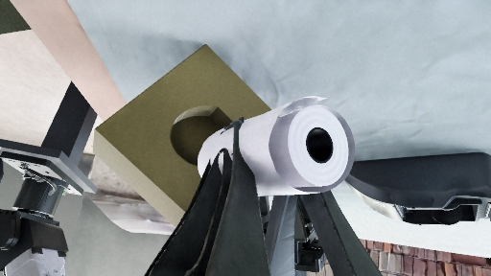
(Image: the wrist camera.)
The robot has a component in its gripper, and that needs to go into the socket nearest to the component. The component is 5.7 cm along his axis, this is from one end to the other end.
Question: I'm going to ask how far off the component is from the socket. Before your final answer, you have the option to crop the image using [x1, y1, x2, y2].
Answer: [130, 36, 370, 276]
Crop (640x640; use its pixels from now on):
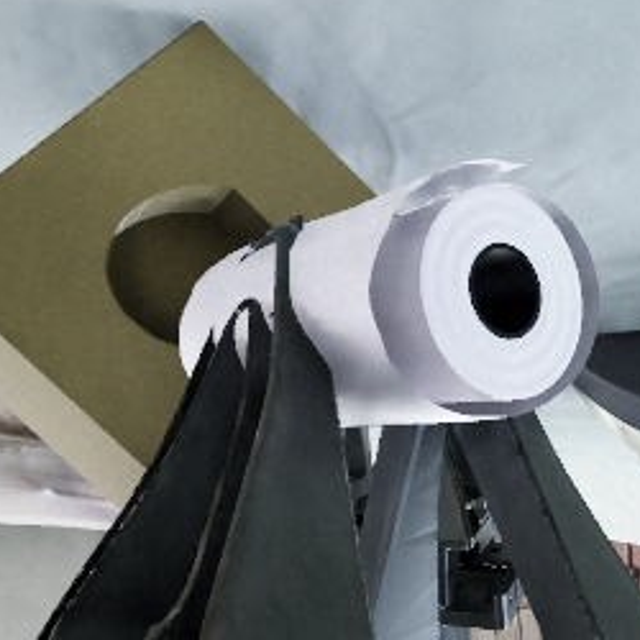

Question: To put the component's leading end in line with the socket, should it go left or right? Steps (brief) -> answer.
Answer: Leading end at x=277, y=335, socket at x=205, y=268
Gap along the axis ≈ 19.7 mm
Pushed straight in, it lands at x=237, y=360
Its miss has a component of 36.3 px right
Scale that way ≈ 4.66 px/mm
Offset = 36.3 / 4.66 = 7.8 mm
Final answer: left

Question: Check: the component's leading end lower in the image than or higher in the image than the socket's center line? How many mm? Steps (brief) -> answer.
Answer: Leading end at x=277, y=335, socket at x=205, y=268
Gap along the axis ≈ 19.7 mm
Pushed straight in, it lands at x=237, y=360
Its miss has a component of 87.6 px toward the bottom of the picture
Scale that way ≈ 4.67 px/mm
Offset = 87.6 / 4.67 = 18.8 mm
Final answer: 18.8 mm lower

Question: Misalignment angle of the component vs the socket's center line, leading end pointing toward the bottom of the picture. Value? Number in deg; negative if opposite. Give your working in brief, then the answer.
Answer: Leading end at x=277, y=335
50 mm back along its center line: x=459, y=296
If it were straight, that would be at x=434, y=235
The difference has a component of 54.4 px toward the bottom of the picture
At about 7.16 px/mm, that's 54.4 / 7.16 = 7.6 mm
Its tail end leans asin(7.6 / 50) = 9° that way, so its leading end points toward the top of the picture
Final answer: -9
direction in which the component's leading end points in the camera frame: [-0.50, 0.17, 0.85]
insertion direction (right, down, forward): [-0.44, 0.33, 0.84]
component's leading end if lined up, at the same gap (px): x=240, y=233
